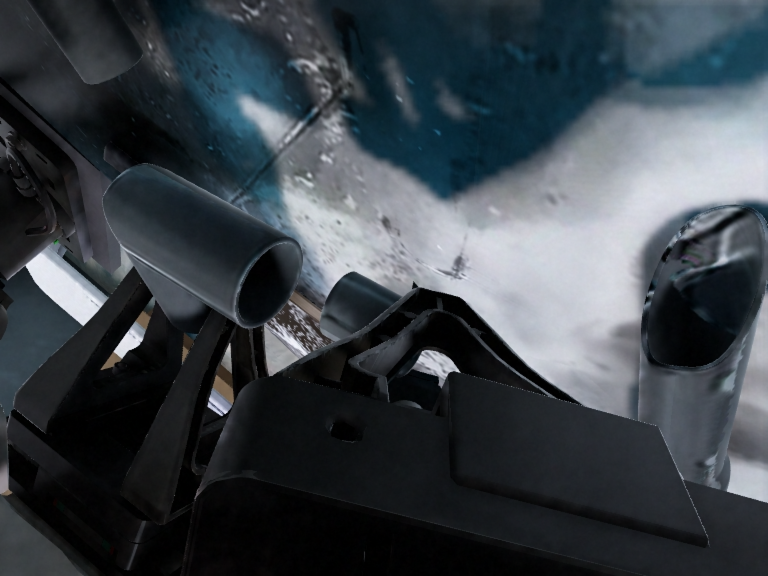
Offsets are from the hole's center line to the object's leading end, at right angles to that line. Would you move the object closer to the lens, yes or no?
Yes
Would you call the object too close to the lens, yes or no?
No
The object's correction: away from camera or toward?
Toward the camera.
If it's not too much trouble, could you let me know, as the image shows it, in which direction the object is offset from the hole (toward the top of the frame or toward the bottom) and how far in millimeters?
Toward the top of the frame, 5 mm
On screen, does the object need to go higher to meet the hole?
No
